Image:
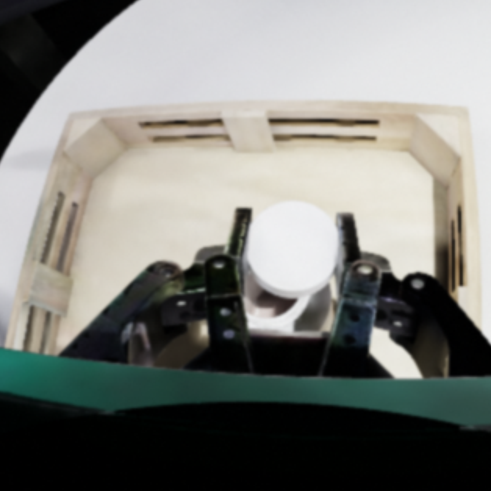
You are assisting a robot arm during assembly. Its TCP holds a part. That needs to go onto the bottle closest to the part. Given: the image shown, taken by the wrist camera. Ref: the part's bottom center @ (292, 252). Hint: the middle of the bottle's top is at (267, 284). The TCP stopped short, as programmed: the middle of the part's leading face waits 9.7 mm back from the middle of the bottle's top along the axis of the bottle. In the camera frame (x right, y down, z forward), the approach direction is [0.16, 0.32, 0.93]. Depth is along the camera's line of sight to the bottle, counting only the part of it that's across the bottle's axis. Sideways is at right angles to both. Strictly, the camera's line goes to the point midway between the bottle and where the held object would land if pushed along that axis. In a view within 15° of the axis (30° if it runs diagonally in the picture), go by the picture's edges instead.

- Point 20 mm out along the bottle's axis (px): (258, 271)
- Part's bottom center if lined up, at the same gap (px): (263, 278)
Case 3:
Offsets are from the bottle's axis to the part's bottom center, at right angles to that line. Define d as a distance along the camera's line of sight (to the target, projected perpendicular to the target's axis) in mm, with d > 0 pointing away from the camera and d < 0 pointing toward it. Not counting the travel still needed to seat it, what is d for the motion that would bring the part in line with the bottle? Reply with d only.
-4.0
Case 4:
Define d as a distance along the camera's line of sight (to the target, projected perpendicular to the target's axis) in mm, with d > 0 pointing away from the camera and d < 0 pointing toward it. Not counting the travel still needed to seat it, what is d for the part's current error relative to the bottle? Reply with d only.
4.0
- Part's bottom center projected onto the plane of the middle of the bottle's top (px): (295, 259)
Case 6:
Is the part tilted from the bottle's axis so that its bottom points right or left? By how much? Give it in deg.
7° left
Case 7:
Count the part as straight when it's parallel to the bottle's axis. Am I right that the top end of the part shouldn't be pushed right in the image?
Yes
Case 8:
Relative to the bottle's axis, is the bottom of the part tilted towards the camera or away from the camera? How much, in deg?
4° away
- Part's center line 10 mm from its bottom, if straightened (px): (289, 245)
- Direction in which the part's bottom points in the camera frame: [0.02, 0.32, 0.95]
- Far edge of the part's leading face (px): (272, 214)
